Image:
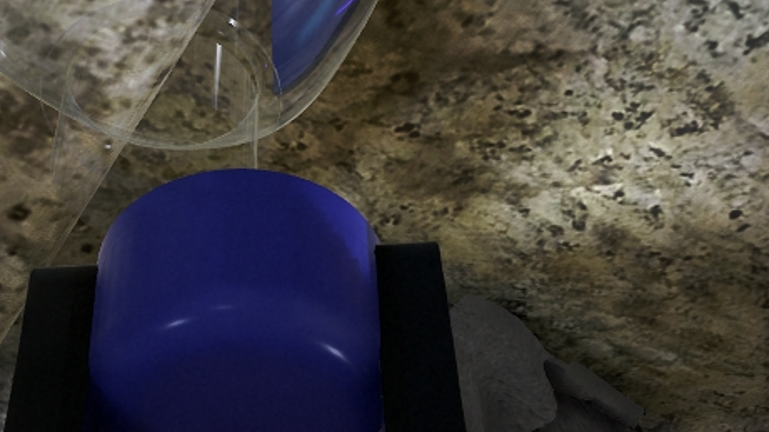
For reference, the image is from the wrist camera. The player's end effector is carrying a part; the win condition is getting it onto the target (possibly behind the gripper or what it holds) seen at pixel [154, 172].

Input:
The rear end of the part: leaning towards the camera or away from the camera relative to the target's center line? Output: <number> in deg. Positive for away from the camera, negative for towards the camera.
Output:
-1
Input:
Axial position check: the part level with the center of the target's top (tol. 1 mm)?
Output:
No
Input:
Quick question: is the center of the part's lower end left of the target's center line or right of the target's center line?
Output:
Right
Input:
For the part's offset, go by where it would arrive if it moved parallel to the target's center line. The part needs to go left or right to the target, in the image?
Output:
Left
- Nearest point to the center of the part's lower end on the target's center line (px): [141, 298]
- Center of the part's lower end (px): [242, 274]
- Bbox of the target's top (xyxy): [49, 91, 257, 245]
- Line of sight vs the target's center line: 42 deg
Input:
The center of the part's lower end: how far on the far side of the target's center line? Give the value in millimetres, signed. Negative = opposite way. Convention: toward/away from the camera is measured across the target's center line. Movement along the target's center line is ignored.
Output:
-5
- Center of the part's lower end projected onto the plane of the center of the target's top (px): [244, 149]
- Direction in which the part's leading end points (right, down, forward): [-0.03, -0.63, 0.77]
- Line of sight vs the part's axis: 46 deg
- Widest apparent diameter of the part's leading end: 286 px
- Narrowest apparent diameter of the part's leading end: 201 px
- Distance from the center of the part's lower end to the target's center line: 12 mm
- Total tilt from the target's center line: 1 deg
